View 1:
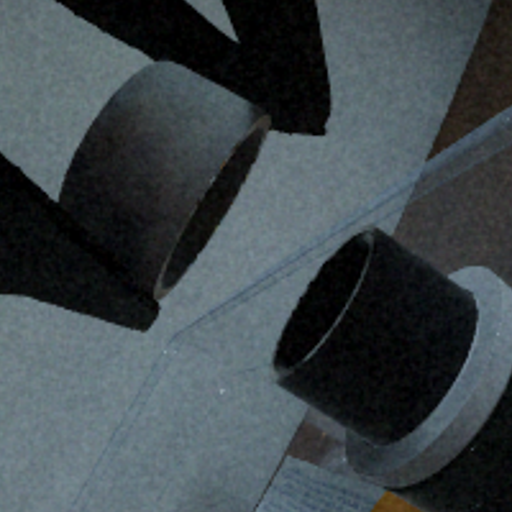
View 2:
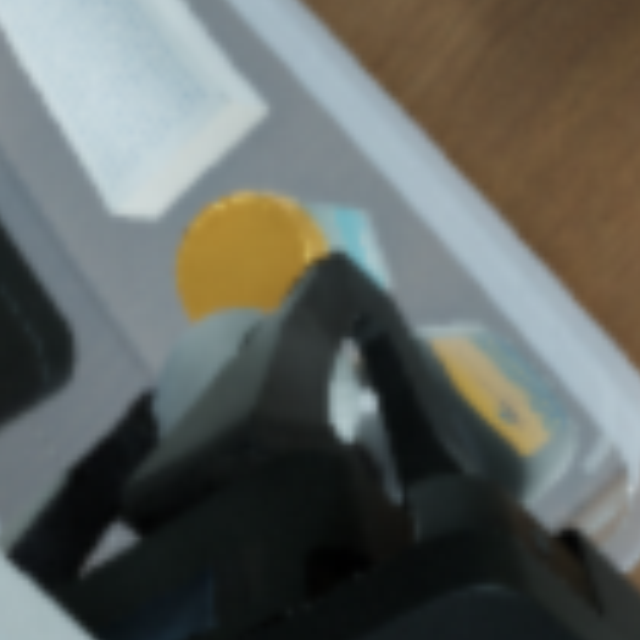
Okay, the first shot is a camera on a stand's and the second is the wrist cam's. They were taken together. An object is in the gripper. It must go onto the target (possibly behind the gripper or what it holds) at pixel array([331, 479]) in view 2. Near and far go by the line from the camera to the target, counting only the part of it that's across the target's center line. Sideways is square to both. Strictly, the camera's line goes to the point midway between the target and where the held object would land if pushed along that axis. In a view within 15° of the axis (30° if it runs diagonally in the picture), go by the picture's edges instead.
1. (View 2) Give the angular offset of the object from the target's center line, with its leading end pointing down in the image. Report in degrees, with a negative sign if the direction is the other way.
11.1
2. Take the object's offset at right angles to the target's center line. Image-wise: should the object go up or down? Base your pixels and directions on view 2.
Down
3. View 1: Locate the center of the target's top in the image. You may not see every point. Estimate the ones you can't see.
[321, 302]
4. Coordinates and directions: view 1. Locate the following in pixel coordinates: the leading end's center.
[214, 209]
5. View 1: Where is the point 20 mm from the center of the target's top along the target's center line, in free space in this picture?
[177, 210]
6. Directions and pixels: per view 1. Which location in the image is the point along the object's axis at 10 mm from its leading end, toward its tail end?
[152, 172]
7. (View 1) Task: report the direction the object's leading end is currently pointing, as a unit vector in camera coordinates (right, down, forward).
[0.84, 0.54, -0.10]
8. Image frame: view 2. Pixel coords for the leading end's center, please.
[279, 407]
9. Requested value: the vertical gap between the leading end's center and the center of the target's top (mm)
16 mm
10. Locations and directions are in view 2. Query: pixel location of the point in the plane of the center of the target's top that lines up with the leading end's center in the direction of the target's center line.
[318, 398]
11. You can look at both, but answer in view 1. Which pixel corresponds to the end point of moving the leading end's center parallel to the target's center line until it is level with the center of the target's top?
[309, 270]
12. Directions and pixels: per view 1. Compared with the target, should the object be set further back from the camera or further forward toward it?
Further forward
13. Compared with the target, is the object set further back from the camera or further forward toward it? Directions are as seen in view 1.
Further back
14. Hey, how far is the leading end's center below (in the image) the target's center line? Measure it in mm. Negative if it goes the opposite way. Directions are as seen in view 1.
-3
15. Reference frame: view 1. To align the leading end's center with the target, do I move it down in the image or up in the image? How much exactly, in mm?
down, 3 mm
